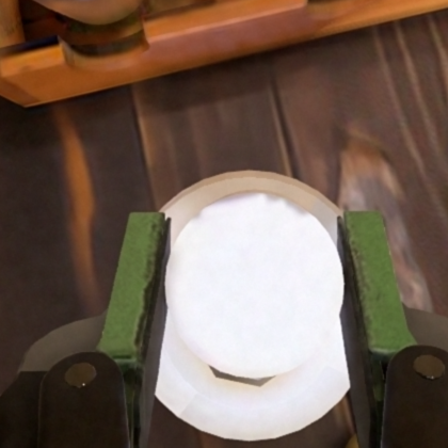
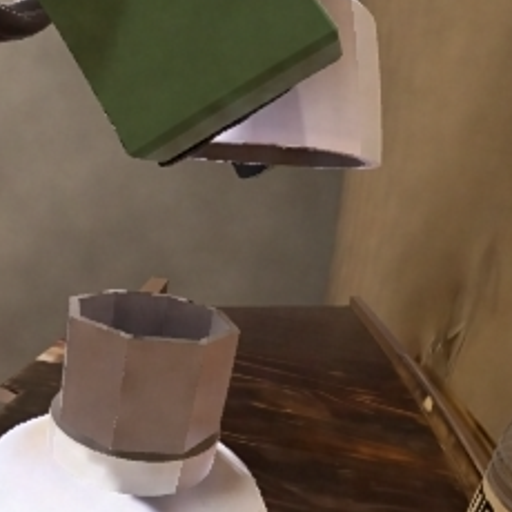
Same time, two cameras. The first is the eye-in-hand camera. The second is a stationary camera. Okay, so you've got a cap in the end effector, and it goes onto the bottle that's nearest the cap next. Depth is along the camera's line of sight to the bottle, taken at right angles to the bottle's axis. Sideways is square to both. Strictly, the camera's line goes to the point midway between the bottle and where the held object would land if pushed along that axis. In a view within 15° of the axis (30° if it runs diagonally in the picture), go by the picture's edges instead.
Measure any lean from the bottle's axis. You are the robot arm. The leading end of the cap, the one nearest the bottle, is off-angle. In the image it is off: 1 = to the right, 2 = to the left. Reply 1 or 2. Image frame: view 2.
1
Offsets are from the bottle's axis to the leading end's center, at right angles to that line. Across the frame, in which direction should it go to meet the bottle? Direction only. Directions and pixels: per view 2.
left
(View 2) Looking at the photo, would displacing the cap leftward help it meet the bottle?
Yes
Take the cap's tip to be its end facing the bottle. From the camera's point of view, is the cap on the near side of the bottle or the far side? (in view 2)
The near side.
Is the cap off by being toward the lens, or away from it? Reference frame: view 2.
Toward the lens, 6 mm.
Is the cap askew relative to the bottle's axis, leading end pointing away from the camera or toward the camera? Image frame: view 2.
toward
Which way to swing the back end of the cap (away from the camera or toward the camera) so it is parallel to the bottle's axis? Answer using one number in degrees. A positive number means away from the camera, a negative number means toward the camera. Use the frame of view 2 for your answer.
-2
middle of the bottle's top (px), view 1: (248, 325)
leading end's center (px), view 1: (255, 269)
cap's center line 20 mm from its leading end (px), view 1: (253, 284)
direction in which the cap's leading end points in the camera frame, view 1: [0.03, 0.16, 0.99]
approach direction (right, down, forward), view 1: [0.01, 0.23, 0.97]
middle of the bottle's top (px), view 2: (152, 312)
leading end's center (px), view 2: (259, 156)
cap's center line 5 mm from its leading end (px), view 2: (259, 119)
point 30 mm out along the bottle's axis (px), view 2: (171, 115)
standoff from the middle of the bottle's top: 2.5 cm
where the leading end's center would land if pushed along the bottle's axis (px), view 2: (234, 337)
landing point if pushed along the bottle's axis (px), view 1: (255, 263)
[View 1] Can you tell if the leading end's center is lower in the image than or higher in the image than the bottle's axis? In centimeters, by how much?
higher, 1.4 cm
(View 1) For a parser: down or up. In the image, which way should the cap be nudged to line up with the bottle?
down
